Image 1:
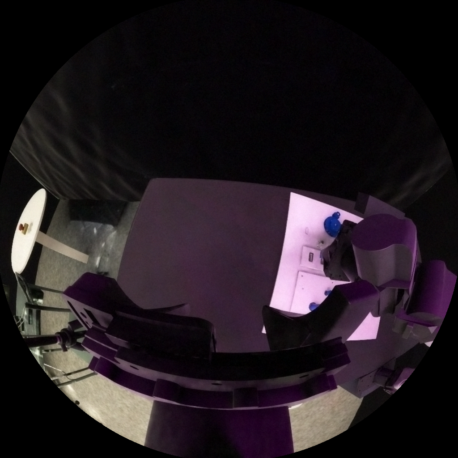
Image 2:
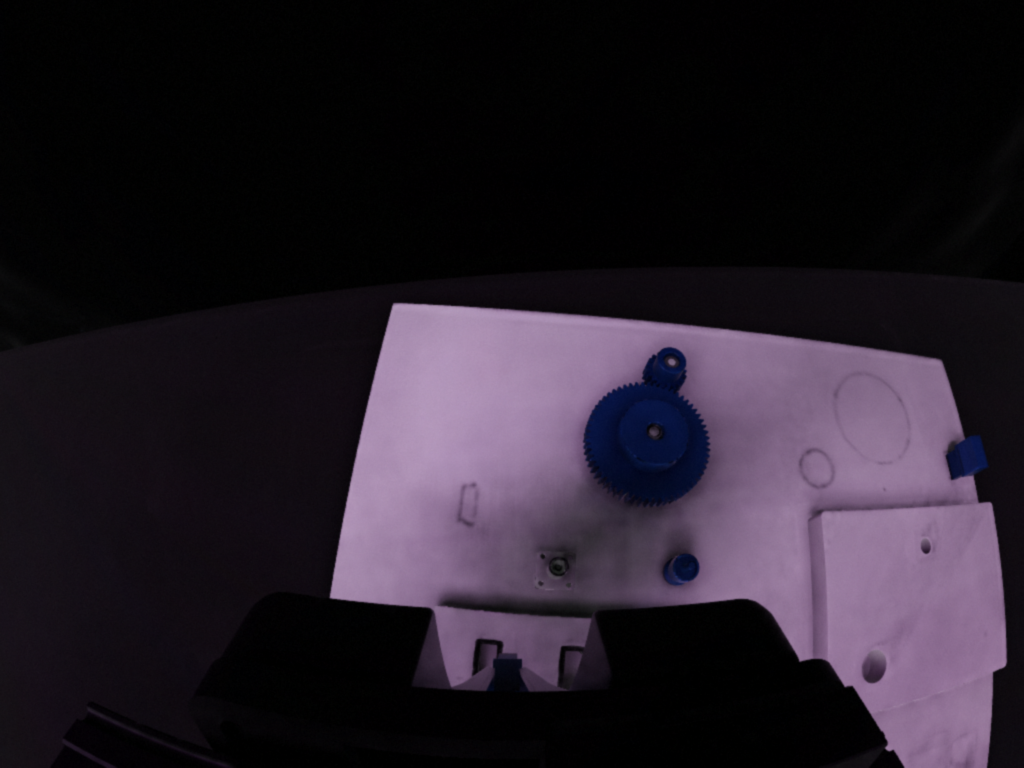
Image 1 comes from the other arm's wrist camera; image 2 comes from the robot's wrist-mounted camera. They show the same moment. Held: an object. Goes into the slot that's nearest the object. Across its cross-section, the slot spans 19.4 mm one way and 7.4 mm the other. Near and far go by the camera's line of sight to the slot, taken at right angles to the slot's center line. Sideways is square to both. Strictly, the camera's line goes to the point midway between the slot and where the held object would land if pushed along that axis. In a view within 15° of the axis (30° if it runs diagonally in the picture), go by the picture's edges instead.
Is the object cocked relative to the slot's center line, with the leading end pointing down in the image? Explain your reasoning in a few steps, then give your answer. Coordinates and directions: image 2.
Leading end at (507, 677)
10 mm back along its center line: (507, 687)
If it were straight, that would be at (507, 680)
The difference has a component of 6.6 px down in the image
At about 2.88 px/mm, that's 6.6 / 2.88 = 2.3 mm
Its rear end leans asin(2.3 / 10) = 13° that way, so its leading end points up in the image
Final answer: No
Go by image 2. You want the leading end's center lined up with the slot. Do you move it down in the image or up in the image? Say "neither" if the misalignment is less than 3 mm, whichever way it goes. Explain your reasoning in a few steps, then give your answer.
Leading end at (507, 677), slot at (486, 666)
Gap along the axis ≈ 36.2 mm
Pushed straight in, it lands at (508, 669)
Its miss has a component of 2.8 px down in the image
Scale that way ≈ 2.28 px/mm
Offset = 2.8 / 2.28 = 1.2 mm
Final answer: neither
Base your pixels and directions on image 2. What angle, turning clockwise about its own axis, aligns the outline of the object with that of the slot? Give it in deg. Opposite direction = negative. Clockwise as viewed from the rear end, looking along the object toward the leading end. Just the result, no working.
4
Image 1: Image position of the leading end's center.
(321, 254)
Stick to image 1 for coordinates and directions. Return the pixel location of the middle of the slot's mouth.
(311, 257)
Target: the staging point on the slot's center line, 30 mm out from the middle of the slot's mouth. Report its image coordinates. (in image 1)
(316, 254)
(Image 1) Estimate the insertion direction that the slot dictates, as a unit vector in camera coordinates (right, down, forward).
[0.01, 0.40, 0.92]
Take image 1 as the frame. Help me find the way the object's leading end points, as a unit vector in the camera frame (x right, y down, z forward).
[0.06, 0.18, 0.98]
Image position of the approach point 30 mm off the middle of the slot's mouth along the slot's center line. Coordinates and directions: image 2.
(482, 672)
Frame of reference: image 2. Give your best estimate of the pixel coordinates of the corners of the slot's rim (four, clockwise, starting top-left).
(480, 643), (497, 645), (493, 688), (475, 687)
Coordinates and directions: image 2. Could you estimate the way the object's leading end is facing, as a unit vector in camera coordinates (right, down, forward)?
[0.01, 0.26, 0.97]
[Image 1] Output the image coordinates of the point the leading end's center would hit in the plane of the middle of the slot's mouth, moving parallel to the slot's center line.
(314, 258)
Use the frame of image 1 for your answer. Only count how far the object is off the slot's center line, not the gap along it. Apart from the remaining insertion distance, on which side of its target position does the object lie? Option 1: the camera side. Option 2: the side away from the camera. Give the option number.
2
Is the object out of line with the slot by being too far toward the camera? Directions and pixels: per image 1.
No
